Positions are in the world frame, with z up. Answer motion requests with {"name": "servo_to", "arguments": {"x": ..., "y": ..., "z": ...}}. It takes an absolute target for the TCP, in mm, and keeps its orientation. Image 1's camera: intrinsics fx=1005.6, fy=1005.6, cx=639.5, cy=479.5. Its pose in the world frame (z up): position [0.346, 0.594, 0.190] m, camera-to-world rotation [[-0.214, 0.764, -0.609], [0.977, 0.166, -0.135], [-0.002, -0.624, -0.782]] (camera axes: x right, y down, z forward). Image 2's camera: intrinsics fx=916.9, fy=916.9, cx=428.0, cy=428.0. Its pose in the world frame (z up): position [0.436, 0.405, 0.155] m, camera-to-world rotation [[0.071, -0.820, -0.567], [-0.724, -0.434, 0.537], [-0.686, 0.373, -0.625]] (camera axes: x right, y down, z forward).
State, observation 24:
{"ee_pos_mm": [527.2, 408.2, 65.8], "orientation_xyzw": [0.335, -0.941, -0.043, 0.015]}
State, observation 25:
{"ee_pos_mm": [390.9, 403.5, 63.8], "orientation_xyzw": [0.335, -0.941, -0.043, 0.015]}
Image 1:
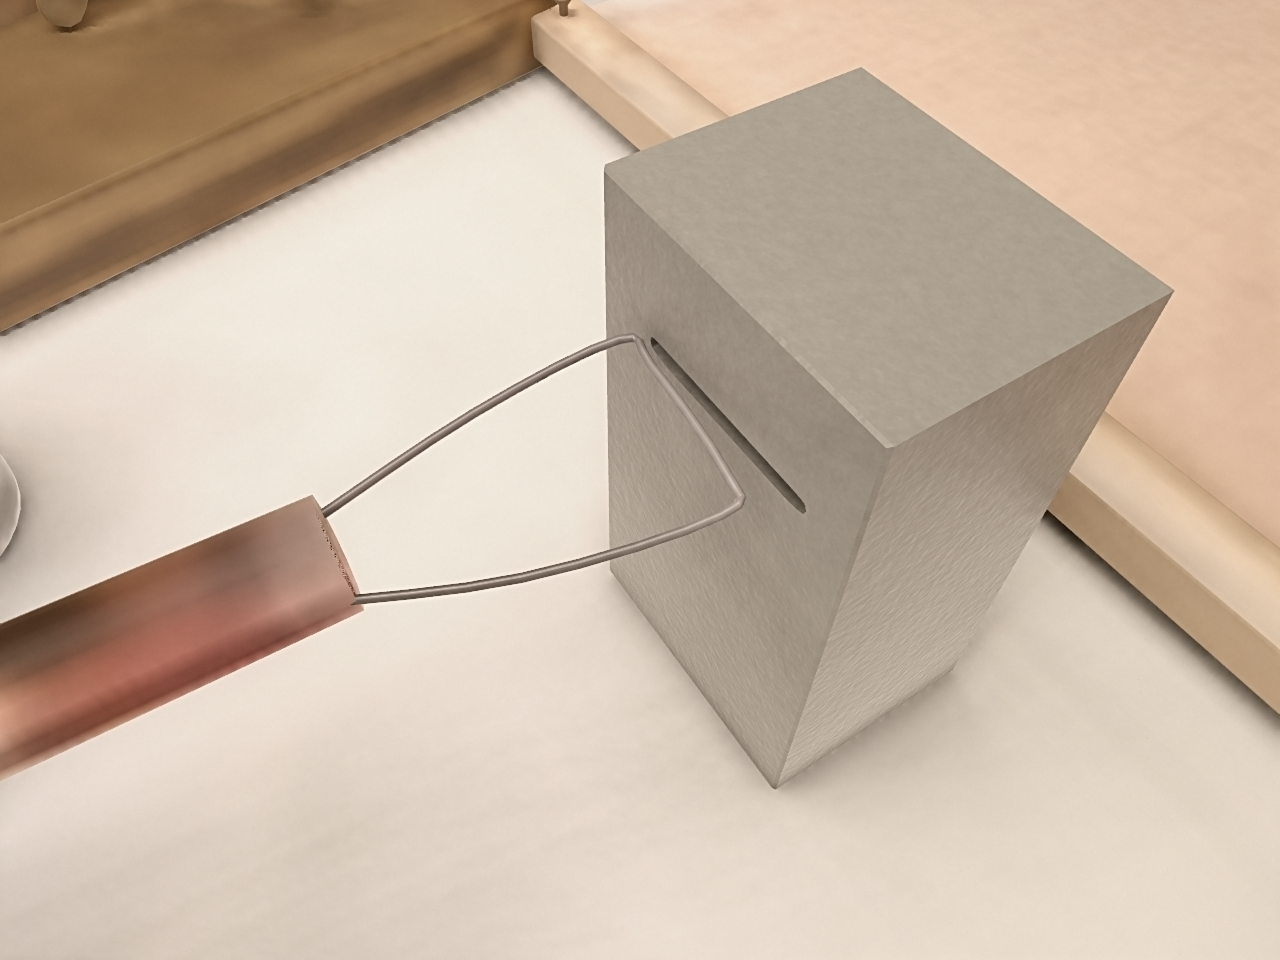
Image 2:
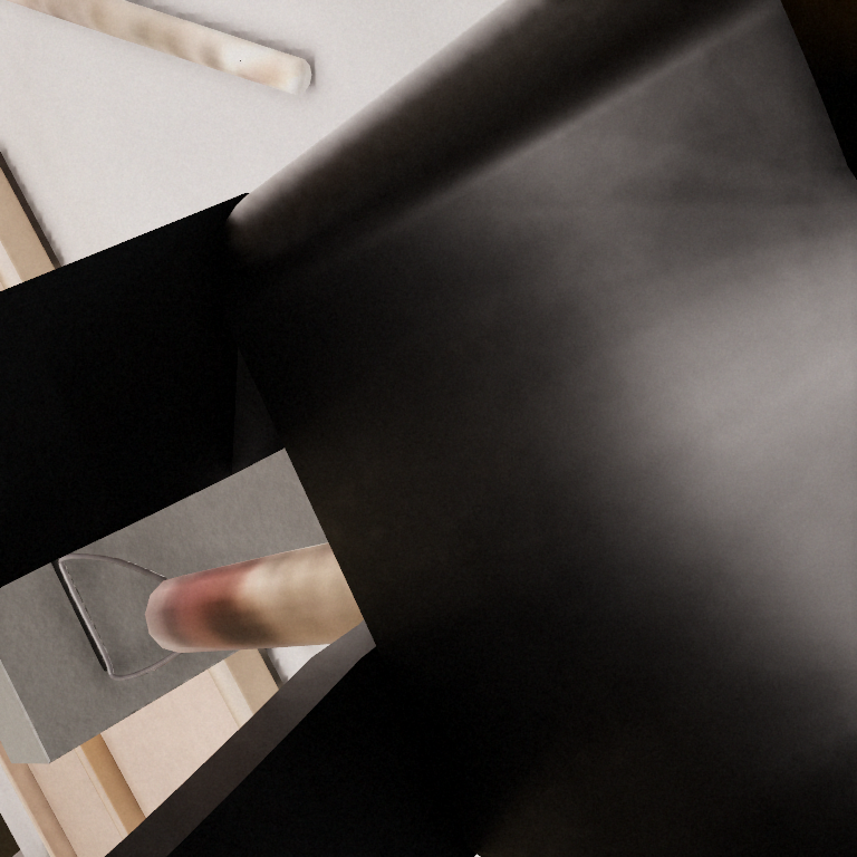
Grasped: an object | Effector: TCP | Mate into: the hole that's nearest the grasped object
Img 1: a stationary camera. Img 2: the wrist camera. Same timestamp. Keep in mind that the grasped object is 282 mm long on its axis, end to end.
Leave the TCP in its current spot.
{"name": "servo_to", "arguments": {"x": 390.9, "y": 403.5, "z": 63.8}}

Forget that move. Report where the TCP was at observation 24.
[527.2, 408.2, 65.8]

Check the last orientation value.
[0.335, -0.941, -0.043, 0.015]
